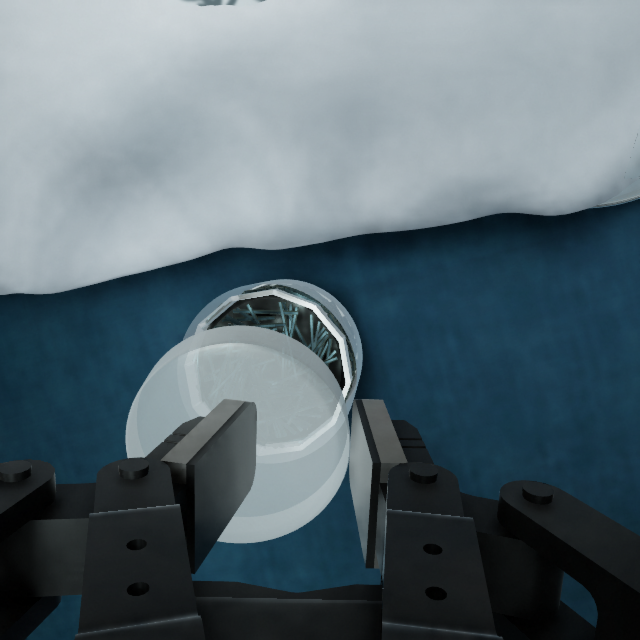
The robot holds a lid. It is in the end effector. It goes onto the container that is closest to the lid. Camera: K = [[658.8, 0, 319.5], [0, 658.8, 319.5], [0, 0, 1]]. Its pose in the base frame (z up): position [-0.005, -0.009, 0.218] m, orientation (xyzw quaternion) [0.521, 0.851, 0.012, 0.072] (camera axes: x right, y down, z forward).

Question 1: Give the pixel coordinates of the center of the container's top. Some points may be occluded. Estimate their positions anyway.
[266, 374]

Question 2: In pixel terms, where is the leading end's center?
[242, 425]

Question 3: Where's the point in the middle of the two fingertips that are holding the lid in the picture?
[298, 446]

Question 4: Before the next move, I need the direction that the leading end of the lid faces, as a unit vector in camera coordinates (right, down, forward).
[-0.02, -0.30, 0.96]

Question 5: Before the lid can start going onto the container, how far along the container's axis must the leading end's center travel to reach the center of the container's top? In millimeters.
Can't tell exactly from nearly end-on: about 6 to 26 mm. A look from the side would settle it.

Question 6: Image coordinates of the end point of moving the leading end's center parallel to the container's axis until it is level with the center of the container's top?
[257, 408]

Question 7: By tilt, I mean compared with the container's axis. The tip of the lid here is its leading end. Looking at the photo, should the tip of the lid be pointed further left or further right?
It should be pointed further right.

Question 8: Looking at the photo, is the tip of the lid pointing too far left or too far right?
It's pointing too far left.

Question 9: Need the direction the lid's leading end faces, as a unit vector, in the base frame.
[-0.13, -0.20, -0.97]

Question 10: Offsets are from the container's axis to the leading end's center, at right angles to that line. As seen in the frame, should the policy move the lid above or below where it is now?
Above

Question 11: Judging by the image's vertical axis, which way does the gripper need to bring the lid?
Up

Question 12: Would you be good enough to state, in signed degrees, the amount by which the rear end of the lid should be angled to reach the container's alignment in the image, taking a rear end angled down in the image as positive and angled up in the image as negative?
-11.7°

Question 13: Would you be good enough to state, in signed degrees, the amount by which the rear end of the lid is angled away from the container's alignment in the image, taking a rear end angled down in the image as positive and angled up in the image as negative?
+11.7°

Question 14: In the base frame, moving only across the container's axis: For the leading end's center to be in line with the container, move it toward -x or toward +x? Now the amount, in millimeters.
-x, 10.2 mm

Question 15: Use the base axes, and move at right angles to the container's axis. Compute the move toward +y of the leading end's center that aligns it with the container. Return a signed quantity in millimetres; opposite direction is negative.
-2.3

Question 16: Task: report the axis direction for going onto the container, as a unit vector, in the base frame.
[0.00, 0.00, -1.00]

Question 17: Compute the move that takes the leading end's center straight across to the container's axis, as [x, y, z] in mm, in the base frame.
[-10.2, -2.3, 0.0]
